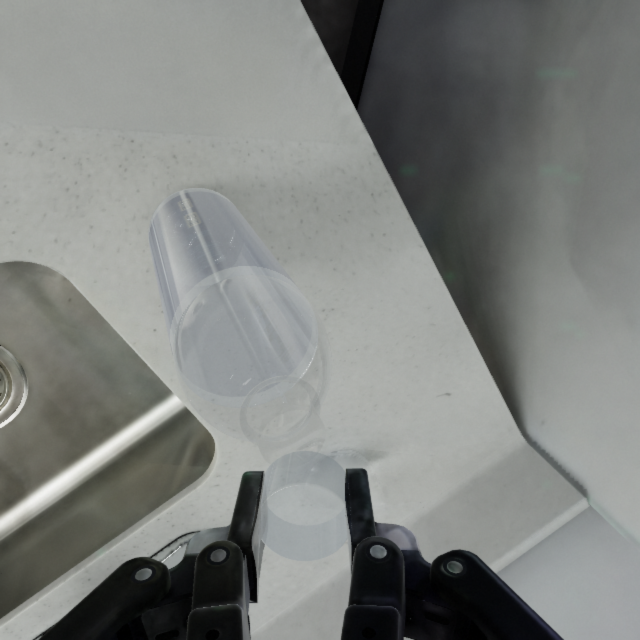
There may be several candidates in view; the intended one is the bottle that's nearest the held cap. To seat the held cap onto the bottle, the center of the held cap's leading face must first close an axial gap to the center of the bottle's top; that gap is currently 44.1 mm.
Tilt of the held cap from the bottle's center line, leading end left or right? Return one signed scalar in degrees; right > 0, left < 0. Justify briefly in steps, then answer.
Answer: Leading end at (305, 489)
10 mm back along its center line: (304, 508)
If it were straight, that would be at (314, 509)
The difference has a component of 8.8 px left
At about 3.17 px/mm, that's 8.8 / 3.17 = 2.8 mm
Its tail end leans asin(2.8 / 10) = 16° that way, so its leading end points right
Final answer: 16
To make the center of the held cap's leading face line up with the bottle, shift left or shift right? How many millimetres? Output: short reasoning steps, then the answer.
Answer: Leading end at (305, 489), bottle at (281, 414)
Gap along the axis ≈ 44.1 mm
Pushed straight on, it lands at (274, 418)
Its miss has a component of 7.9 px left
Scale that way ≈ 2.55 px/mm
Offset = 7.9 / 2.55 = 3.1 mm
Final answer: Right, 3.1 mm
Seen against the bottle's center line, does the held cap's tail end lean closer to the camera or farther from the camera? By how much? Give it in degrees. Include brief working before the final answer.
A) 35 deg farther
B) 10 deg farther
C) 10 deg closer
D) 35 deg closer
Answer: Leading end at (305, 489)
10 mm back along its center line: (304, 508)
If it were straight, that would be at (314, 509)
The difference has a component of 4.0 px closer to the camera
At about 2.33 px/mm, that's 4.0 / 2.33 = 1.7 mm
Its tail end leans asin(1.7 / 10) = 10° that way, so its leading end points farther from the camera
Final answer: C
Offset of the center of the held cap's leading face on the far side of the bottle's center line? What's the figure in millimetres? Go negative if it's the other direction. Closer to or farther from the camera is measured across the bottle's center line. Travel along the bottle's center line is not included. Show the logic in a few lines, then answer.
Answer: Leading end at (305, 489), bottle at (281, 414)
Gap along the axis ≈ 44.1 mm
Pushed straight on, it lands at (274, 418)
Its miss has a component of 0.3 px farther from the camera
Scale that way ≈ 2.07 px/mm
Offset = 0.3 / 2.07 = 0.1 mm
Final answer: 0.1
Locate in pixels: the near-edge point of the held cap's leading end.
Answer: (291, 452)
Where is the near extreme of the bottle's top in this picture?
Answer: (266, 382)
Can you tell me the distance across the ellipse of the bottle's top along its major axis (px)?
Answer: 84 px
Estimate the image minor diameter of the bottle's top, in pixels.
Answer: 68 px
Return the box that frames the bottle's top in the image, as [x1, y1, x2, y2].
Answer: [240, 377, 320, 449]
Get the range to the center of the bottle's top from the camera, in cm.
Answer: 24.7 cm
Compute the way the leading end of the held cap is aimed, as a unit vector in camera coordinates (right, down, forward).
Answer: [0.02, -0.35, 0.94]
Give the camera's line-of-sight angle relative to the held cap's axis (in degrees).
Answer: 36 deg
